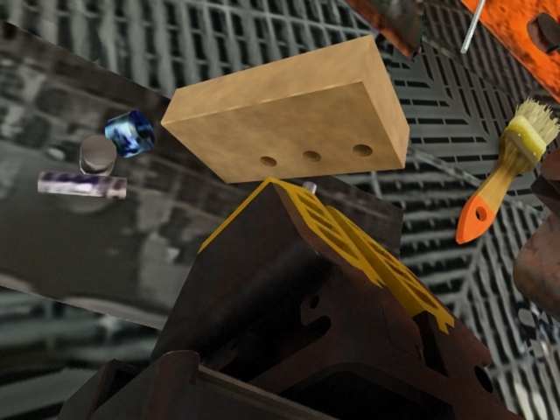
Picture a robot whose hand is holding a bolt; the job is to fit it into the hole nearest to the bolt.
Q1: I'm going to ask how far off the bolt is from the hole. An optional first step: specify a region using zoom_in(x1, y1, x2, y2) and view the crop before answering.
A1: zoom_in(250, 110, 350, 210)
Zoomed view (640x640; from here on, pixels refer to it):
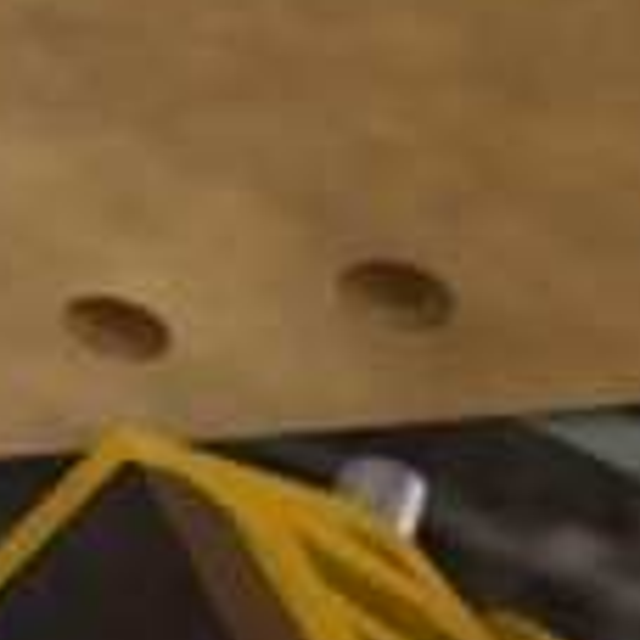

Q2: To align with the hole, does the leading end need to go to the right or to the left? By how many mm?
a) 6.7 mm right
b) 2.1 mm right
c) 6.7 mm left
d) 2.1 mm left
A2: d

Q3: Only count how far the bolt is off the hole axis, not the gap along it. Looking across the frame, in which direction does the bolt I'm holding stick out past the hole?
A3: To the right.

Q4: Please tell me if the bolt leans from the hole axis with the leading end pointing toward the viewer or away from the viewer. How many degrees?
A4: away, 3 deg

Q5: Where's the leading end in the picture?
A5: (382,482)

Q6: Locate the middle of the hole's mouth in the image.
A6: (395,297)

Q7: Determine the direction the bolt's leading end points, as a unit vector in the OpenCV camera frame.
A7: [0.29, -0.84, 0.46]

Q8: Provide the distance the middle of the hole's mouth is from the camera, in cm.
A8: 16.2 cm

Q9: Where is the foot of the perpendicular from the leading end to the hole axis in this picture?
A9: (346,485)

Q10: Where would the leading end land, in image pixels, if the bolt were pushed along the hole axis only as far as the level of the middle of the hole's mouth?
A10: (430,292)

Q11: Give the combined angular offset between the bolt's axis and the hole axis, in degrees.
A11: 4 deg
